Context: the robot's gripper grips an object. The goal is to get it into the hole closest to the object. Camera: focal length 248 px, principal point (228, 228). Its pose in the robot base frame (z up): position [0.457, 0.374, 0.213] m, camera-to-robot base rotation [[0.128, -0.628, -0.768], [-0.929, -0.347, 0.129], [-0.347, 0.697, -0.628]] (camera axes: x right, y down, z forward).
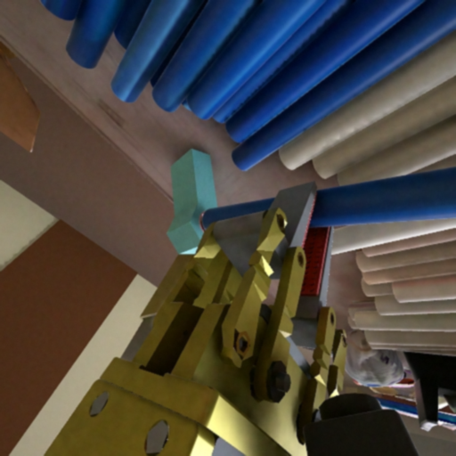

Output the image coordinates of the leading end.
(211, 221)
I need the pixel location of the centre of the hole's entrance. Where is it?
(210, 223)
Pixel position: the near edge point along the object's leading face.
(202, 225)
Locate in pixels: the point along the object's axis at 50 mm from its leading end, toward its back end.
(255, 216)
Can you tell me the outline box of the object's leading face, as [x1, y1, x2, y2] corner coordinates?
[201, 208, 220, 234]
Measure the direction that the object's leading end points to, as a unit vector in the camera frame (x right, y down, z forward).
[-0.72, 0.06, 0.69]
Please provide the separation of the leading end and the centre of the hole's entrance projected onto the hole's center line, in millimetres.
9.8 mm
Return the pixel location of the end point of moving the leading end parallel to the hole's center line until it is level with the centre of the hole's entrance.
(204, 224)
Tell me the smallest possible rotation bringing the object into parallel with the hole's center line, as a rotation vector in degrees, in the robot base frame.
[5, 6, 10]
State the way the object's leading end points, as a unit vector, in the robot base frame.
[-0.66, 0.74, -0.14]
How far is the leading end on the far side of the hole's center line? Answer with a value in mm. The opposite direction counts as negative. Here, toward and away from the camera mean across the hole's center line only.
-7.2
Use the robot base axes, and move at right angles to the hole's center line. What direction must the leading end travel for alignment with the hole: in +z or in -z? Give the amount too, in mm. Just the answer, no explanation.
-z, 5.6 mm
